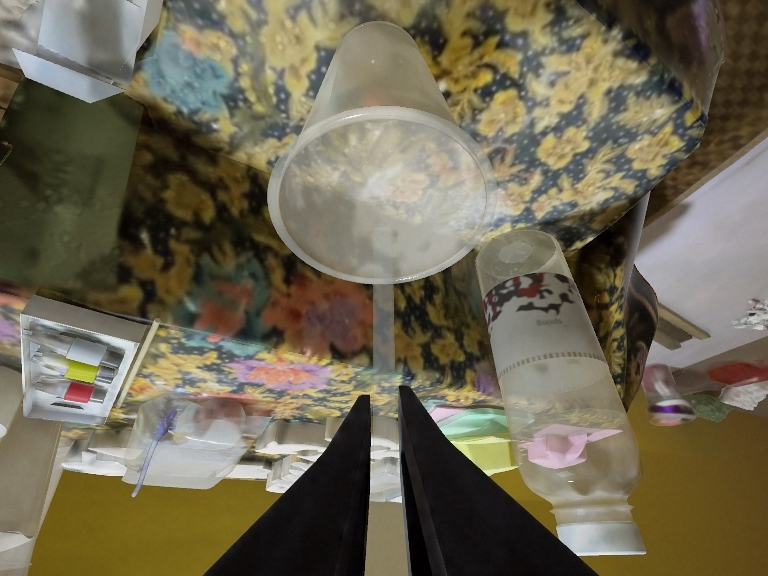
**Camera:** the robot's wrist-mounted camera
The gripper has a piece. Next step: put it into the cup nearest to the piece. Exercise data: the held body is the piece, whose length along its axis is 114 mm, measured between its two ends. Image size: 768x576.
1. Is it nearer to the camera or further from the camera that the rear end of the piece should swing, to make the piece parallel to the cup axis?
Nearer

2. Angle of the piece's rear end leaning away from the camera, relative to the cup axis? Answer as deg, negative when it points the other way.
14

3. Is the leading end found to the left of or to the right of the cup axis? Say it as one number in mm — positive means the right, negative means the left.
-0.3

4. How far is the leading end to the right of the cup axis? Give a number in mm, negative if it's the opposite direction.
-0.3

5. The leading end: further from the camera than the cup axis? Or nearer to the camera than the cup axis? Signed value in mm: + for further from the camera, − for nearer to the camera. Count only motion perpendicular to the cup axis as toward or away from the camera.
3.0

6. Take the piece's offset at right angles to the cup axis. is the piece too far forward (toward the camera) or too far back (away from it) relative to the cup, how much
too far back, 3.0 mm

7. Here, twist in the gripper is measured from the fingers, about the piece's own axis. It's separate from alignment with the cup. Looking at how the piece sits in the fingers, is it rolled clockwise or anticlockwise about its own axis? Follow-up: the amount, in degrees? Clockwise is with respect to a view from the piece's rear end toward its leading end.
0 degrees

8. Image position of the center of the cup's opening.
[382, 217]

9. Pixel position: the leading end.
[382, 227]

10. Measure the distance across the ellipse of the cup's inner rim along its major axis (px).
208 px

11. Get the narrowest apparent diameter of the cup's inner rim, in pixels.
159 px

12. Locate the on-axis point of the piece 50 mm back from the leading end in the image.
[384, 361]

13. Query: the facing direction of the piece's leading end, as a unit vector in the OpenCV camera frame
[-0.01, -0.92, 0.38]

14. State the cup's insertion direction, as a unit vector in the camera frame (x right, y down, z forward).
[-0.03, -0.80, 0.60]

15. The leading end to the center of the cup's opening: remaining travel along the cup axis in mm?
1.8 mm

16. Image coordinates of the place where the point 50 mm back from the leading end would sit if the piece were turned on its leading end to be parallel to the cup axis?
[387, 347]

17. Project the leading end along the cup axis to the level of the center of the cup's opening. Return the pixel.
[382, 223]
